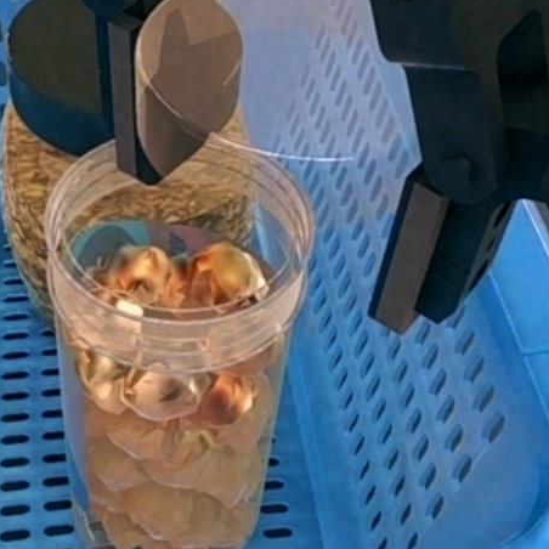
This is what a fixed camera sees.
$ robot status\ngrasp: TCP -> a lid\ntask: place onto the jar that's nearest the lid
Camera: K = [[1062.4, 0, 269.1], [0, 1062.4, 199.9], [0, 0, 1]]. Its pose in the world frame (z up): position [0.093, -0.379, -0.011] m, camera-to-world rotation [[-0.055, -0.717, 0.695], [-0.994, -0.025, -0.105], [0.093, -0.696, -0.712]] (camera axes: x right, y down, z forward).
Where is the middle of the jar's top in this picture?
(181, 217)

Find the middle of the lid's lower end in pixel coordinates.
(292, 118)

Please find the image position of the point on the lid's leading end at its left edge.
(138, 107)

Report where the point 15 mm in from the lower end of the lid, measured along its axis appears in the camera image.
(299, 50)

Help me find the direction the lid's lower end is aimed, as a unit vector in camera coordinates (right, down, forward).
[-0.06, 0.71, 0.70]

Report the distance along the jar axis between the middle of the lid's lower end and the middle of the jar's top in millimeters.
35.1 mm

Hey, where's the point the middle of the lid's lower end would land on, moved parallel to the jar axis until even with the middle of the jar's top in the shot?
(273, 250)

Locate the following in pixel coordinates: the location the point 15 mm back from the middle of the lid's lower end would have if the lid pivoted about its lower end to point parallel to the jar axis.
(302, 51)

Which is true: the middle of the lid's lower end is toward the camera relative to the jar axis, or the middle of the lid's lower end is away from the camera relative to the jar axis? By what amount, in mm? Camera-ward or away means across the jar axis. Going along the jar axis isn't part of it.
toward, 6.7 mm

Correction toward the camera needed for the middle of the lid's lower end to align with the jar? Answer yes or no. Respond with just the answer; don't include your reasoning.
no

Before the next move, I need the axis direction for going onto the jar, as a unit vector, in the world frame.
[0.00, 0.00, -1.00]

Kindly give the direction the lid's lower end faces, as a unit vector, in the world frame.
[-0.02, -0.03, -1.00]

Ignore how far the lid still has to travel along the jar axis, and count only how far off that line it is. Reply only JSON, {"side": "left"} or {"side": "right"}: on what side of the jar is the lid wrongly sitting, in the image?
{"side": "right"}

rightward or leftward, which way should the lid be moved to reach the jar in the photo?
leftward

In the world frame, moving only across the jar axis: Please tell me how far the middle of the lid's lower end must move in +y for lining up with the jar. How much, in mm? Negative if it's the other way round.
18.5

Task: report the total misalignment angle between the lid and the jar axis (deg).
2°
